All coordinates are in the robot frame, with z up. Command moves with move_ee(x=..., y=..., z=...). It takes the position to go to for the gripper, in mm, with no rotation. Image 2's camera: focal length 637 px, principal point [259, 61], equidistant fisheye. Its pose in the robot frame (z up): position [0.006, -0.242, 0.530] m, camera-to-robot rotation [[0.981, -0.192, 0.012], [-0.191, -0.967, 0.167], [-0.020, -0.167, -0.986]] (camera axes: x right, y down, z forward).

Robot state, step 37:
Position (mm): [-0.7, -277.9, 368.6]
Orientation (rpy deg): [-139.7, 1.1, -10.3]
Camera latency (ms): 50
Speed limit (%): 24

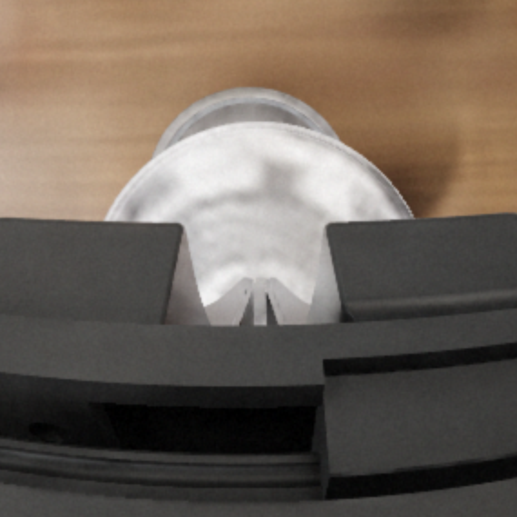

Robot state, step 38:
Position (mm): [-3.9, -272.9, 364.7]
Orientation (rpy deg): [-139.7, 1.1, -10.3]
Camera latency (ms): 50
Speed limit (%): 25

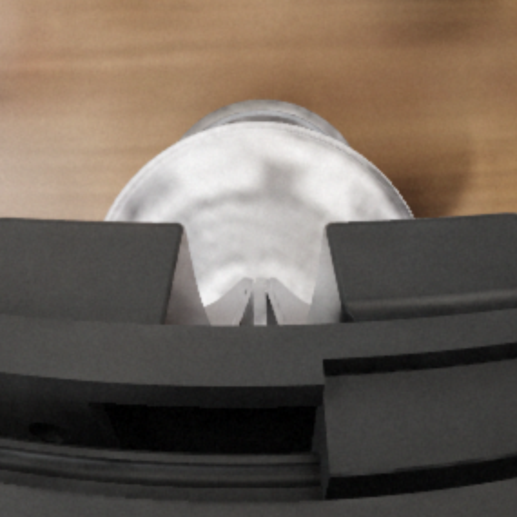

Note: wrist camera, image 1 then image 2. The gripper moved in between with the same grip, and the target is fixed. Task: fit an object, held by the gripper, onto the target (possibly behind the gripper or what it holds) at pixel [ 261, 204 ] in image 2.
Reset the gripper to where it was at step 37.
move_ee(x=-0.7, y=-277.9, z=368.6)

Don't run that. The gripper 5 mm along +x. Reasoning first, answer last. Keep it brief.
Now at [-3.9, -272.9, 364.7]
Move by [5.0, 0.0, 0.0]
x: -3.9 + 5.0 = 1.1
y: -272.9 + 0.0 = -272.9
z: 364.7 + 0.0 = 364.7
Answer: move_ee(x=1.1, y=-272.9, z=364.7)

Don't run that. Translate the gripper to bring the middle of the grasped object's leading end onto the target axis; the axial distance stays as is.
move_ee(x=0.4, y=-249.4, z=364.7)
